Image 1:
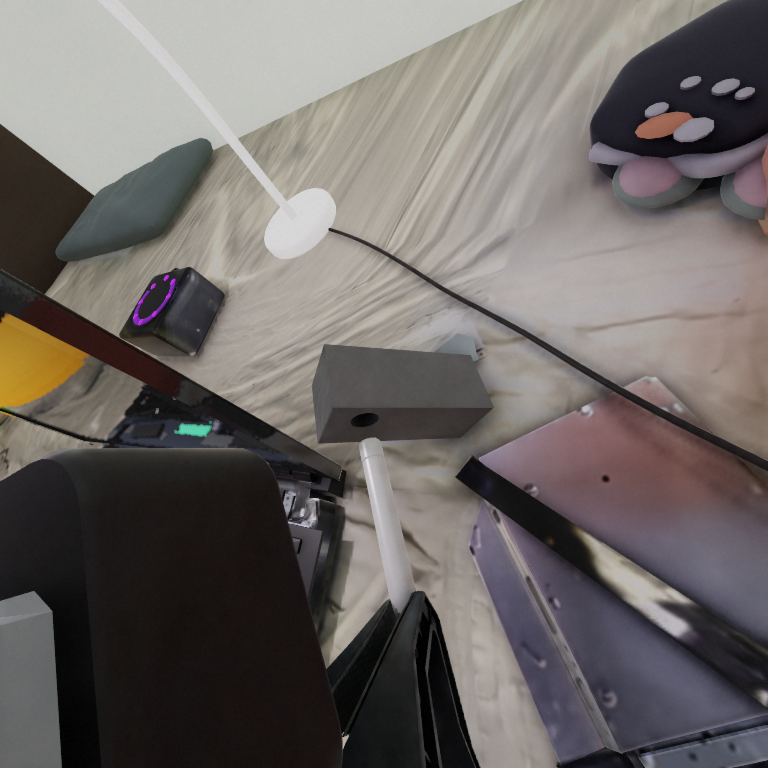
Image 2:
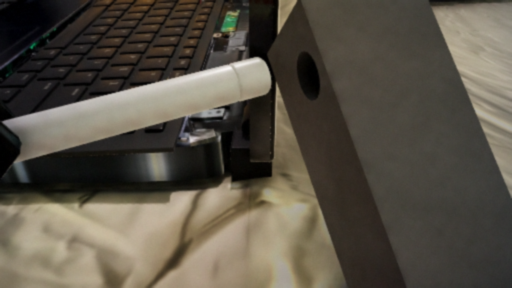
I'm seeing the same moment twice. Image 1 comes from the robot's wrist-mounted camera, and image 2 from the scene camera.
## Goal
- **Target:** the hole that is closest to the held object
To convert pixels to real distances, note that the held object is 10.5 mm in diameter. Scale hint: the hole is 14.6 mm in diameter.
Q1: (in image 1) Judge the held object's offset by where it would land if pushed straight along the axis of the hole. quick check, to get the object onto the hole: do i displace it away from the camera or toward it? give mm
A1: away from the camera, 5.0 mm
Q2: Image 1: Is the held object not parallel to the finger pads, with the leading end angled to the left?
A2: No
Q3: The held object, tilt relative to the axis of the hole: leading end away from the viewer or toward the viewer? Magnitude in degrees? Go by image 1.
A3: Toward, 1°
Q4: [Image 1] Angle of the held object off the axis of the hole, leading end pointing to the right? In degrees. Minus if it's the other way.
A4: -1
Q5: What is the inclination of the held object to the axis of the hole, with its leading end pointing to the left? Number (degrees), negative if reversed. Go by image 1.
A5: 1
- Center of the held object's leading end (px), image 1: (369, 441)
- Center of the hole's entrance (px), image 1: (364, 420)
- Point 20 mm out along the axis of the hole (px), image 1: (371, 456)
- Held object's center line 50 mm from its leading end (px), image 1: (394, 555)
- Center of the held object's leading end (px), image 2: (265, 74)
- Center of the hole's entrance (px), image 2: (307, 76)
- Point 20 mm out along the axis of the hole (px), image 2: (244, 91)
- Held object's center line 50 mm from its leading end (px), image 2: (81, 122)
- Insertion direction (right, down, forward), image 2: [0.93, -0.25, 0.28]
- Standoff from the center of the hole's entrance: 1.40 cm
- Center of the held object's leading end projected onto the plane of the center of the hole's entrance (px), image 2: (311, 64)
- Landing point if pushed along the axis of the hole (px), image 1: (364, 415)
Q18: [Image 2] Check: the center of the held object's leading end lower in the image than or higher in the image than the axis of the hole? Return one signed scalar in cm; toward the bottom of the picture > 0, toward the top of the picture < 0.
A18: -0.32
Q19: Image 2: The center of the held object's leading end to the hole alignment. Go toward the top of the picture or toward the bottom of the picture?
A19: Down
